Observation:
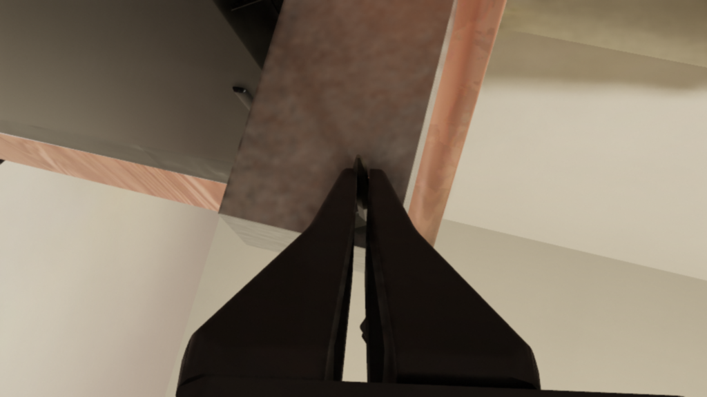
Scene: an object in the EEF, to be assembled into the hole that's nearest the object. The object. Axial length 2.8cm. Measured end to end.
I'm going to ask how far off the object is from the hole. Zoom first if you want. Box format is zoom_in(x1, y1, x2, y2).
zoom_in(320, 150, 420, 250)
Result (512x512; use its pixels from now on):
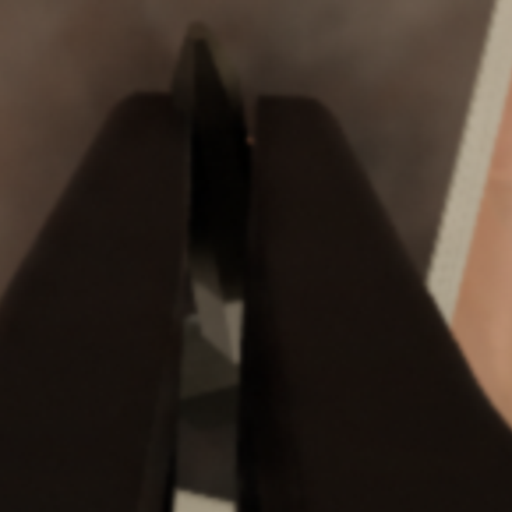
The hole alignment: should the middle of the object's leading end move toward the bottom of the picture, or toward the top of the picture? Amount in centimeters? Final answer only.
Down, 0.19 cm
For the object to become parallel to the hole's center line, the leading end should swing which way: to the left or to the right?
Left
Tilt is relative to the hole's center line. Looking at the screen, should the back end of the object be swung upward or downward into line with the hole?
downward
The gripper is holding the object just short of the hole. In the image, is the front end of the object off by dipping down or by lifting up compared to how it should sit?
down
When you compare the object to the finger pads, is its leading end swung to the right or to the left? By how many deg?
Right, 7°
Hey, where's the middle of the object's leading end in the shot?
[246, 322]
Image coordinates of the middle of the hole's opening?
[214, 369]
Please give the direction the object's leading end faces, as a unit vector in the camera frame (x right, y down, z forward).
[0.09, 0.46, 0.88]
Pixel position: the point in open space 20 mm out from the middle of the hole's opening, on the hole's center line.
[196, 264]
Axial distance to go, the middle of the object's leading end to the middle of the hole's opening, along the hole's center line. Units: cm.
Unclear when looking along the axis: probably 0.00 to 1.50 cm. A look from the side would help.
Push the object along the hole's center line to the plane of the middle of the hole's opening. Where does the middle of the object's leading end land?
[247, 330]
